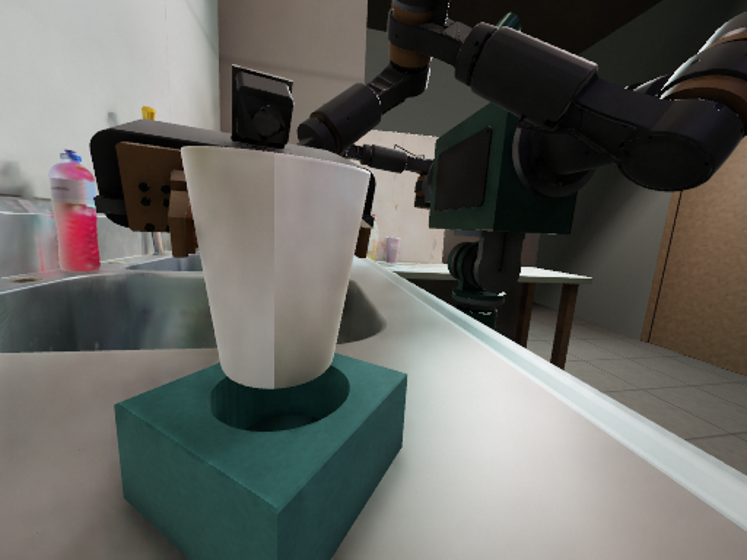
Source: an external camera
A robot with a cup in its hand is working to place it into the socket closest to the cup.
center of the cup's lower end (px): x=280, y=356
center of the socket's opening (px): x=283, y=387
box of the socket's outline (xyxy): [208, 358, 349, 431]
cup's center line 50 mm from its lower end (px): x=282, y=237
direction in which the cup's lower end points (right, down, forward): [-0.10, 0.96, 0.26]
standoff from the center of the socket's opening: 14 mm
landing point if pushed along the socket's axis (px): x=280, y=388

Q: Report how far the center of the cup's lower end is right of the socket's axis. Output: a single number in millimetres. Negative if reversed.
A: -2

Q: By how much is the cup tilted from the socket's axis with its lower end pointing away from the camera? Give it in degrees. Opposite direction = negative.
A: +6

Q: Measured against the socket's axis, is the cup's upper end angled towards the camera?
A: yes

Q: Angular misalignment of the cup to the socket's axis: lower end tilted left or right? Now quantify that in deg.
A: left, 1°

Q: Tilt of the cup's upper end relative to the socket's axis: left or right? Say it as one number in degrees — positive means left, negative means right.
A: -1
